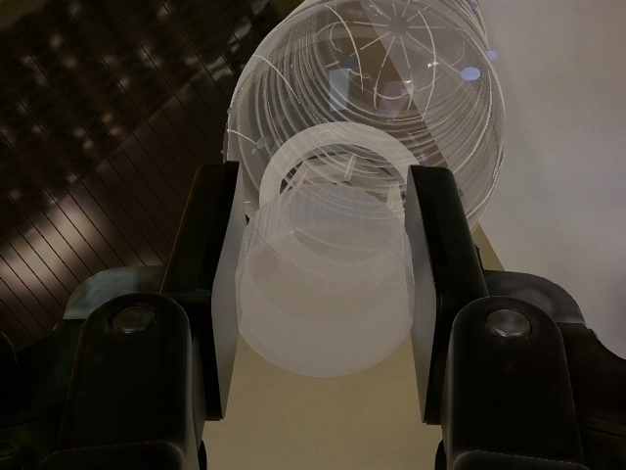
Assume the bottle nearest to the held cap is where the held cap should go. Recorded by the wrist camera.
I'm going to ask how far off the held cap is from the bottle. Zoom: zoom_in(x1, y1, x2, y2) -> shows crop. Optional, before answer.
zoom_in(210, 120, 450, 360)
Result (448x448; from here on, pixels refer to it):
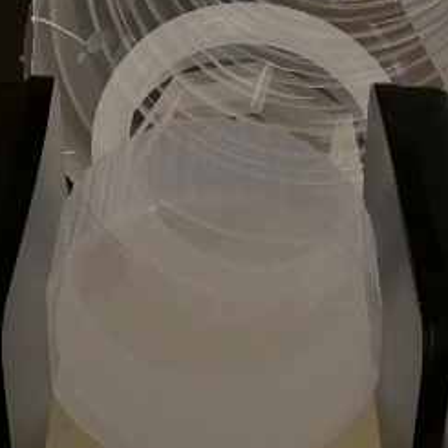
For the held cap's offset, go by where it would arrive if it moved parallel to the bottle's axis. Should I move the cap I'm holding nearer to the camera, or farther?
I should move it nearer.
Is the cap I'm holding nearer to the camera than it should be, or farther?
It's farther than it should be.
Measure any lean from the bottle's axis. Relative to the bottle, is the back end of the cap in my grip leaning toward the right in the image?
Yes
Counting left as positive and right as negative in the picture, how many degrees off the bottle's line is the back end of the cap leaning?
-8°
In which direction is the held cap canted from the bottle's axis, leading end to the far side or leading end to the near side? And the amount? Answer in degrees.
1 deg to the near side
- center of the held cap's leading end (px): [214, 262]
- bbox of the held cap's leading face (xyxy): [52, 115, 377, 393]
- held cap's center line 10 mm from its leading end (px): [212, 325]
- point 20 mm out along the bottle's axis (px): [198, 330]
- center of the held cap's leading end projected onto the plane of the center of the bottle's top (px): [220, 243]
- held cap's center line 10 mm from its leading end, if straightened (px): [197, 319]
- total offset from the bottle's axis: 3 mm
